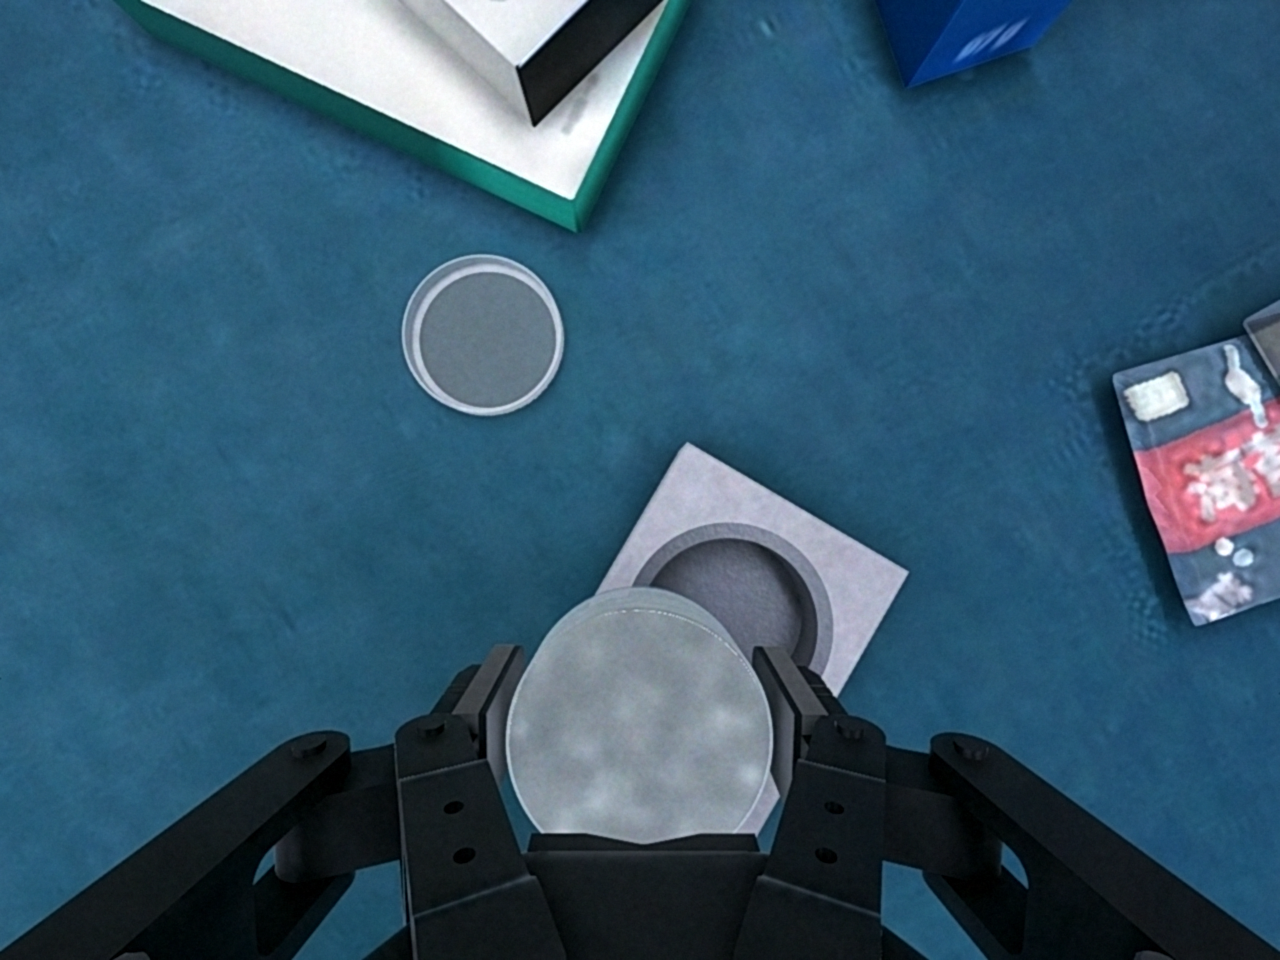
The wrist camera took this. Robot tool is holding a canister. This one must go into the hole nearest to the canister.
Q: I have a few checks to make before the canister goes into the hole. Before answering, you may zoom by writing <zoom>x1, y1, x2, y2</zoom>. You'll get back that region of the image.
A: <zoom>370, 310, 980, 920</zoom>
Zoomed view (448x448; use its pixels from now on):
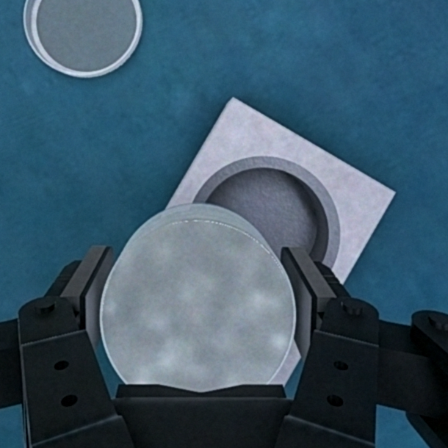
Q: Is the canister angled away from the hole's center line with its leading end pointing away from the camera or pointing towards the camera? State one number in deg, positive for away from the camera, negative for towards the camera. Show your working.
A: Leading end at (196, 279)
30 mm back along its center line: (198, 316)
If it were straight, that would be at (196, 316)
The difference has a component of 0.8 px away from the camera
At about 3.48 px/mm, that's 0.8 / 3.48 = 0.2 mm
Its rear end leans asin(0.2 / 30) = 0° that way
Answer: 0
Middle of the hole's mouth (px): (263, 233)
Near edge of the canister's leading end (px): (175, 205)
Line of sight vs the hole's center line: 16 deg
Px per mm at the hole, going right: 2.3
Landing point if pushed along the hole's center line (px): (197, 254)
